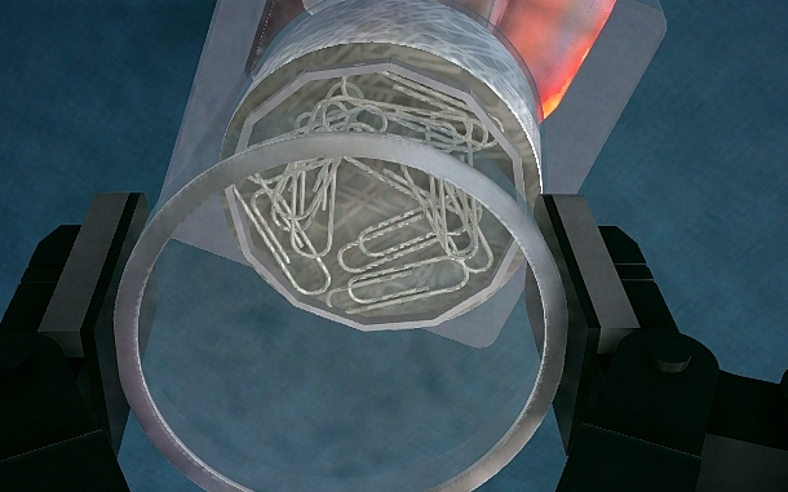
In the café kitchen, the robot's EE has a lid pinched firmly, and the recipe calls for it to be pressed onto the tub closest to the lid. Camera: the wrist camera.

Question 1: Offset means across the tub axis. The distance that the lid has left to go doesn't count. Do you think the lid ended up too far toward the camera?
Yes

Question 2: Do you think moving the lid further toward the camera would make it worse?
Yes

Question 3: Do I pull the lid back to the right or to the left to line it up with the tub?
right

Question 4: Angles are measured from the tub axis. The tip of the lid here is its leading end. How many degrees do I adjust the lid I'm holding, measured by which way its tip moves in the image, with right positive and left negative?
7°

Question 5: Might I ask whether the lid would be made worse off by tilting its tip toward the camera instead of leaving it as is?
No

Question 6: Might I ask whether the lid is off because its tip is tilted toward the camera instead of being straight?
No

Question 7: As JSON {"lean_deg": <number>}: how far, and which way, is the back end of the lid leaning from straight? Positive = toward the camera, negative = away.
{"lean_deg": 8}
